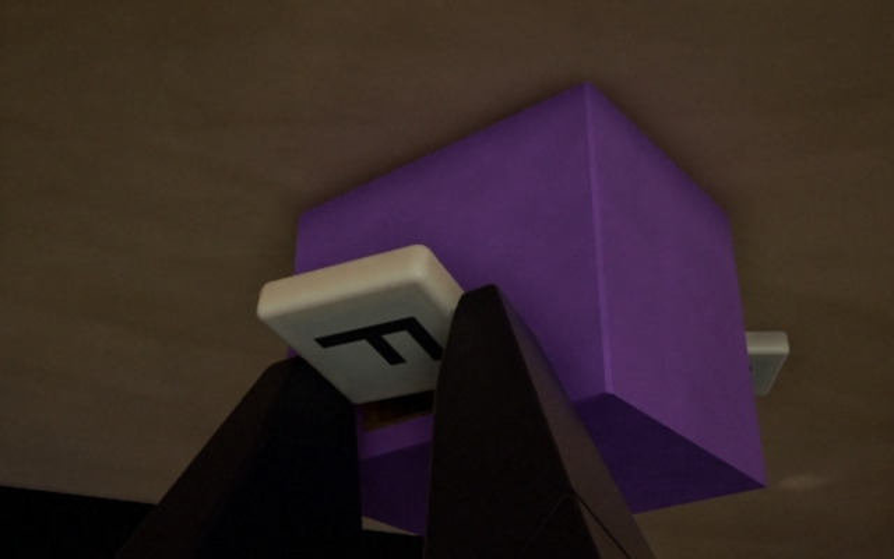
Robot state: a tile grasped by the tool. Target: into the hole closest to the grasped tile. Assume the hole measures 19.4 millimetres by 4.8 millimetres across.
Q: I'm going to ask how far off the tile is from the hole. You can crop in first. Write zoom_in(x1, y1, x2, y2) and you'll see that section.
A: zoom_in(280, 189, 650, 559)
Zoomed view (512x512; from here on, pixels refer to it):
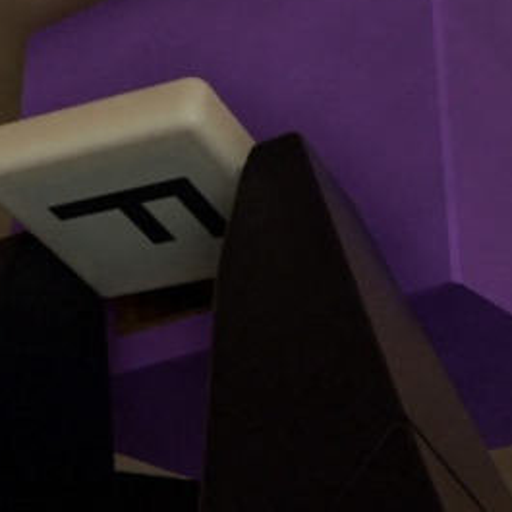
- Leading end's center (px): [208, 261]
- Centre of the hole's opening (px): [229, 269]
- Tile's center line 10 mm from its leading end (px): [141, 191]
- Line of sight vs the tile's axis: 43°
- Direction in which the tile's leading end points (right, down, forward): [0.46, 0.56, 0.69]
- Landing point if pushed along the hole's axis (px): [232, 273]
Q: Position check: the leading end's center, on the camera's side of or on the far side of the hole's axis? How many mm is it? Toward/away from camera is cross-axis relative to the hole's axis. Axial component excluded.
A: 0.4 mm to the camera's side
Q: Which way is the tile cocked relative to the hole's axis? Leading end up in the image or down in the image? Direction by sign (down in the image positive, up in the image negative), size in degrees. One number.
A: 13
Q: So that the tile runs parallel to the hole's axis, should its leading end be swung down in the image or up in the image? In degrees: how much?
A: 13° up
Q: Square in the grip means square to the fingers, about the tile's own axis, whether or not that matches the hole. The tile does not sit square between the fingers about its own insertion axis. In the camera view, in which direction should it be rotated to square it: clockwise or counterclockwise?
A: Counterclockwise
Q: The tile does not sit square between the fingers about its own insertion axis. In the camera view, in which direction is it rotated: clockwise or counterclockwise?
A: Clockwise
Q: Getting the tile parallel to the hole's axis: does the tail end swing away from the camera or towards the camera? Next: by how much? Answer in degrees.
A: 4° away
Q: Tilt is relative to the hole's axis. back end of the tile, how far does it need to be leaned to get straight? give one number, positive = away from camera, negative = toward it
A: +4°
